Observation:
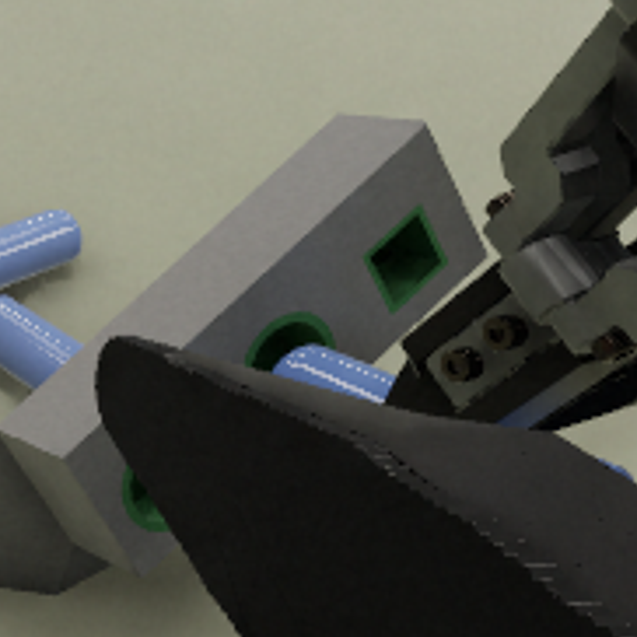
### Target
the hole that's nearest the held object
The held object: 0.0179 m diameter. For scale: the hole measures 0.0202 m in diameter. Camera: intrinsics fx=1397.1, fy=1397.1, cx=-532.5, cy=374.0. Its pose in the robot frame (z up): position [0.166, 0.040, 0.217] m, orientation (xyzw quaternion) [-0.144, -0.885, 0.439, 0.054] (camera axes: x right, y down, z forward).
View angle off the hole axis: 48.2 deg
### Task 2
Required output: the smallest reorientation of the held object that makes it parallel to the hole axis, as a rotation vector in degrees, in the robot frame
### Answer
[5, -1, 3]
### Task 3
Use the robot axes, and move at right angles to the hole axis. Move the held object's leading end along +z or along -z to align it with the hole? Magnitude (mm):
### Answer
+z, 0.7 mm
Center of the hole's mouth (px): (288, 368)
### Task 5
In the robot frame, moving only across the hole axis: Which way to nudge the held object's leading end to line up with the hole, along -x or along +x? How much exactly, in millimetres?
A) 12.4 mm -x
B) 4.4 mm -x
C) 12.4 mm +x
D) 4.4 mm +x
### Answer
B
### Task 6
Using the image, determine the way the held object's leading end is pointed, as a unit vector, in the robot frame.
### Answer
[-0.05, -0.96, -0.28]
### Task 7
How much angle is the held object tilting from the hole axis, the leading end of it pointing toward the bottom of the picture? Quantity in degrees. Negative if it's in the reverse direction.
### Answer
-5.9
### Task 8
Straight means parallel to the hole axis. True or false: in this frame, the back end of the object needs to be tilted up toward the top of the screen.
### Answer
True
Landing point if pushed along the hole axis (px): (272, 375)
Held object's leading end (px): (297, 383)
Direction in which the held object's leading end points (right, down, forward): [-0.23, -0.34, 0.91]
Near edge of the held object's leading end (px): (266, 374)
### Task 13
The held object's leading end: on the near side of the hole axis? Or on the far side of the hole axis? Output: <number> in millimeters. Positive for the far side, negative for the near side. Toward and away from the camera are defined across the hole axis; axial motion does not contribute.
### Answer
-3.6
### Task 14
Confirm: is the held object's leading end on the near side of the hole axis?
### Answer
Yes
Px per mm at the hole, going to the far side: 3.5
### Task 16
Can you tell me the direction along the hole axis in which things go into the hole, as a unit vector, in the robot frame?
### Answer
[0.00, -0.93, -0.36]
